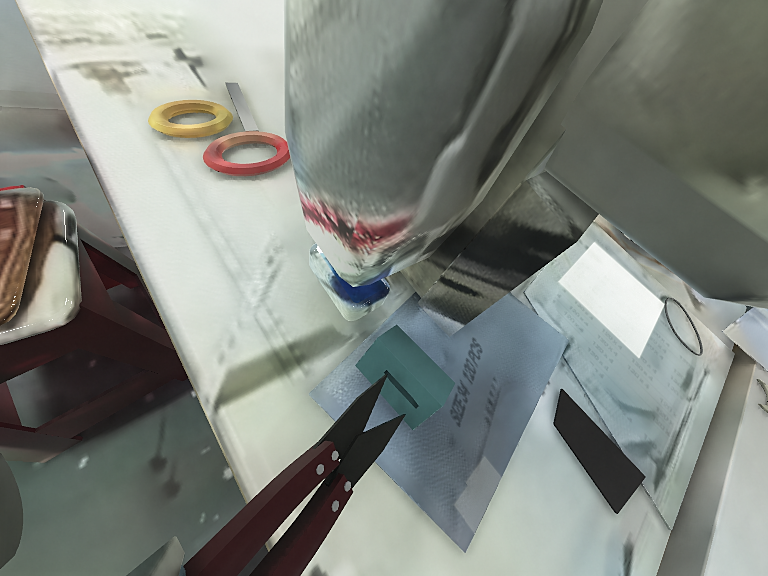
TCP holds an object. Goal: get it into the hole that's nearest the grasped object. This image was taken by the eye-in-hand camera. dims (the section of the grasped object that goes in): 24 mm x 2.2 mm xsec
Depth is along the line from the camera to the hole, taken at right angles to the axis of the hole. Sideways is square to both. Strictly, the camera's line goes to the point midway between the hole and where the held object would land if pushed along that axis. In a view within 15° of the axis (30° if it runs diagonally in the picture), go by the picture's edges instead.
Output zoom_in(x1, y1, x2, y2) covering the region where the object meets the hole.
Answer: zoom_in(240, 306, 510, 576)
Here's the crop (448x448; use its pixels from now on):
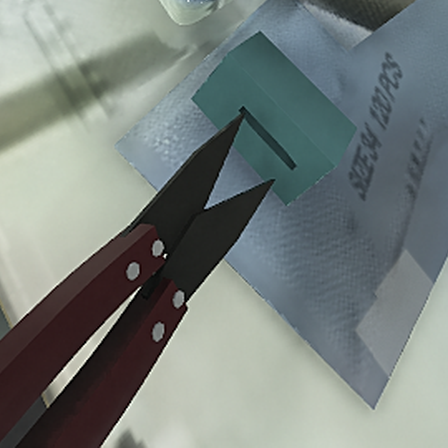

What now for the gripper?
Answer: Swing the object's rear end 5.5° to the near side, pivoting on its leading end. Roll it 27.0° counterclockwise, as seen from its rear end. Shift the object 7 mm to the far side. Then guide it straight in.

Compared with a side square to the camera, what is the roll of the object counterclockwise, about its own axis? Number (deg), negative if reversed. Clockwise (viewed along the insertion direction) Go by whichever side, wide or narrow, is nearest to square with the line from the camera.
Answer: -31.0
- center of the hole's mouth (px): (267, 138)
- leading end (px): (258, 145)
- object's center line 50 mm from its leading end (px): (137, 288)
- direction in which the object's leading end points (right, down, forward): [0.54, -0.27, 0.80]
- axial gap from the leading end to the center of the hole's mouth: 13 mm
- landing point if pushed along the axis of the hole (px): (276, 124)
